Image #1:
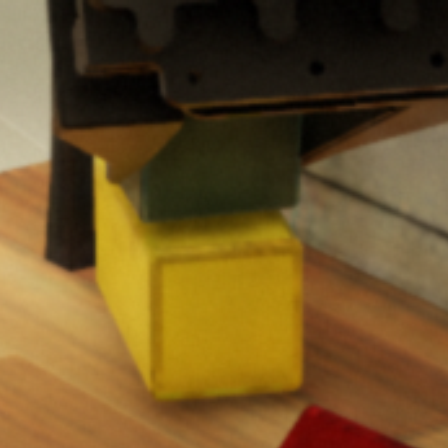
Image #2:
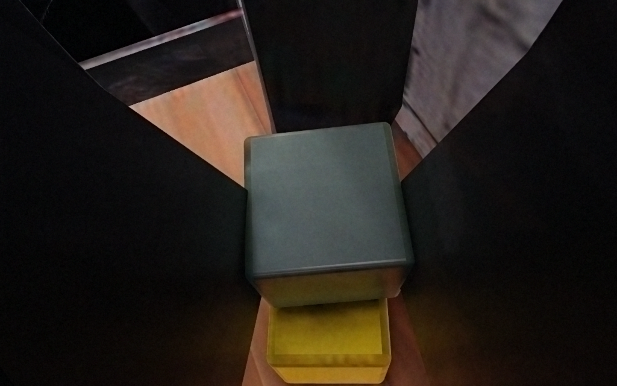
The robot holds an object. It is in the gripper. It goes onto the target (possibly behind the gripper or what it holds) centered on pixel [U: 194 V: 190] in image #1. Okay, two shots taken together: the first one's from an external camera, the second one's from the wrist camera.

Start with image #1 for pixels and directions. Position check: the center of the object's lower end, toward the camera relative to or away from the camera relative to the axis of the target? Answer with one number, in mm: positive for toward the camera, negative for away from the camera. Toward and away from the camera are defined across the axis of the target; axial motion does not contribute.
2

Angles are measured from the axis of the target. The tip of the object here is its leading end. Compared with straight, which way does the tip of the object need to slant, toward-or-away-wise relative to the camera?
Toward the camera

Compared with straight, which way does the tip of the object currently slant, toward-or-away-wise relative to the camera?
Away from the camera

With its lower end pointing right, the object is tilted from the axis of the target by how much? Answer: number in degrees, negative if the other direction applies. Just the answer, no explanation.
-1

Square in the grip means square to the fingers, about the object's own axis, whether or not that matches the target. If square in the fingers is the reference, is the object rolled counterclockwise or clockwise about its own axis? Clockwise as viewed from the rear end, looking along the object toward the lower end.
Counterclockwise

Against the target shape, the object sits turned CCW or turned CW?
CCW
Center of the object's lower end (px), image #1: (199, 184)
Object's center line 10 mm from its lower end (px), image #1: (200, 134)
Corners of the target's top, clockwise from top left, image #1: (93, 143), (235, 133), (303, 240), (150, 252)
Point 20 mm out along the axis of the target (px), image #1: (194, 86)
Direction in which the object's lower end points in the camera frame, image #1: [0.00, 0.87, 0.49]
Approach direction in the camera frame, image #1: [0.02, 0.92, 0.40]
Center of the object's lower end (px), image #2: (328, 243)
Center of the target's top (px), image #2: (326, 238)
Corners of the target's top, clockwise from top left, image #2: (278, 144), (374, 140), (391, 363), (265, 363)
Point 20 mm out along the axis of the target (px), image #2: (321, 198)
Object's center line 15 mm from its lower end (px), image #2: (325, 221)
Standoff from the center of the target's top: 2 mm
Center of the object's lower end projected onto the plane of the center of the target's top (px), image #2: (328, 246)
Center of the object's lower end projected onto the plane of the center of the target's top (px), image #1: (199, 194)
